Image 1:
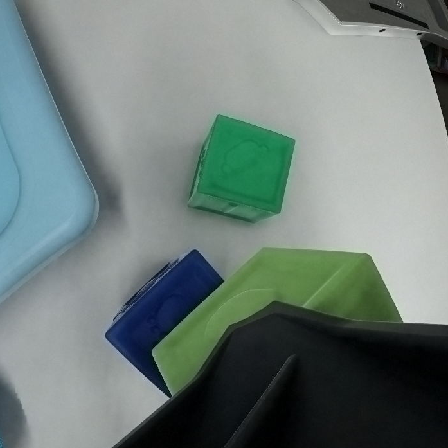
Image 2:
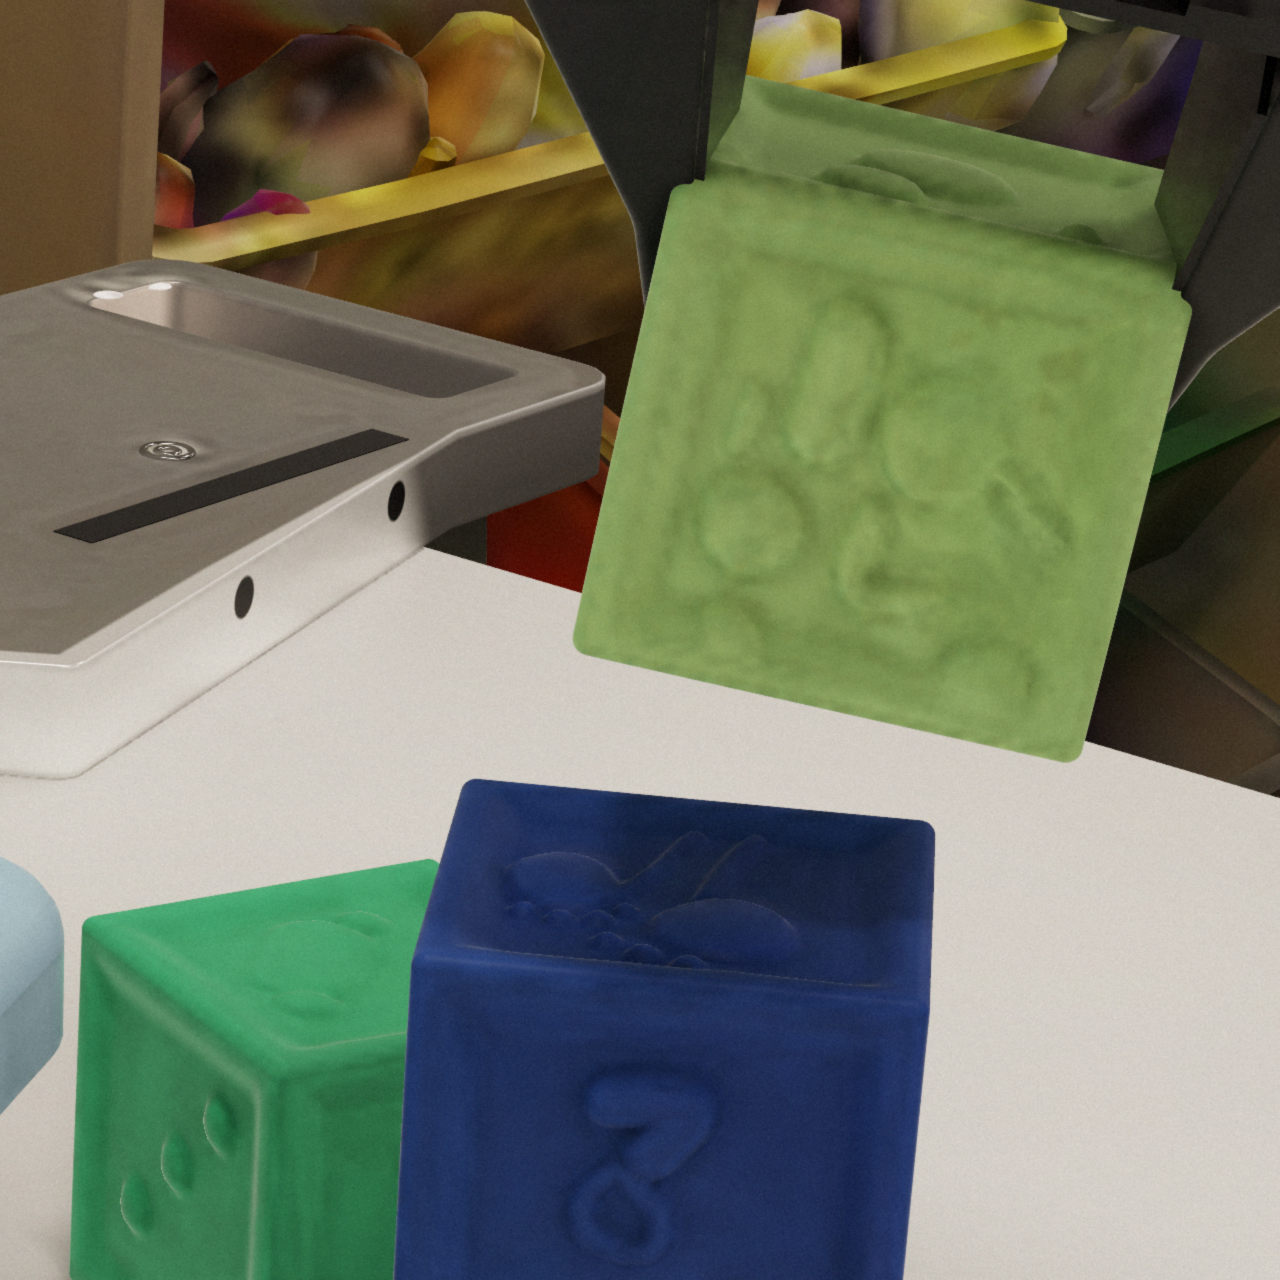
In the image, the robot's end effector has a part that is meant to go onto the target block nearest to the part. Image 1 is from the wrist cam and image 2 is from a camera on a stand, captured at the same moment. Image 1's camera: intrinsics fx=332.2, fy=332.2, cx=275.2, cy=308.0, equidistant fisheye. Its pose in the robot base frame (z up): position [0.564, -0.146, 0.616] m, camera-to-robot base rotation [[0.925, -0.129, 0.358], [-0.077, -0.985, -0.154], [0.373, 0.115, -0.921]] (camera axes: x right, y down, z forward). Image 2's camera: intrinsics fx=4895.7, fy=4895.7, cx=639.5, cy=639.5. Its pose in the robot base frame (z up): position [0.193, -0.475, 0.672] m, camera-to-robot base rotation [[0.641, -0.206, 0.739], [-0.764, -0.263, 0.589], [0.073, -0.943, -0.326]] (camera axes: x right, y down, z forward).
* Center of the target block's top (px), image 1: (191, 336)
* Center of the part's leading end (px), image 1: (252, 347)
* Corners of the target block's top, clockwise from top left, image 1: (102, 336), (195, 246), (274, 335), (190, 418)
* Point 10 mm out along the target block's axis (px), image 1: (194, 341)
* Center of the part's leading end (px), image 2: (834, 640)
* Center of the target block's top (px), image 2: (685, 883)
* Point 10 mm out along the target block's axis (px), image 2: (692, 796)
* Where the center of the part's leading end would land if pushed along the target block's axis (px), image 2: (815, 846)
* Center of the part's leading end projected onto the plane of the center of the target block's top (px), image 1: (235, 335)
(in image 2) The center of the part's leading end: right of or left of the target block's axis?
Right
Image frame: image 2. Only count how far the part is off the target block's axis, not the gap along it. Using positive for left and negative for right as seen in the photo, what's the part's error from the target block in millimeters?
-13.7 mm
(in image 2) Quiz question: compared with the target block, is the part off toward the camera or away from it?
Away from it
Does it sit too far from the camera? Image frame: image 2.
Yes.
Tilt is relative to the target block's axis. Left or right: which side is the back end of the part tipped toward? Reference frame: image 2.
Right
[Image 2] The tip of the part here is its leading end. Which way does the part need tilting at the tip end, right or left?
Right
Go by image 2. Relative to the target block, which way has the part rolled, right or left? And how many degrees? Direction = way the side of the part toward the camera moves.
1 degree left
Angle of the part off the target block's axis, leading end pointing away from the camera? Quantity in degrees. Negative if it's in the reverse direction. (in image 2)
-2
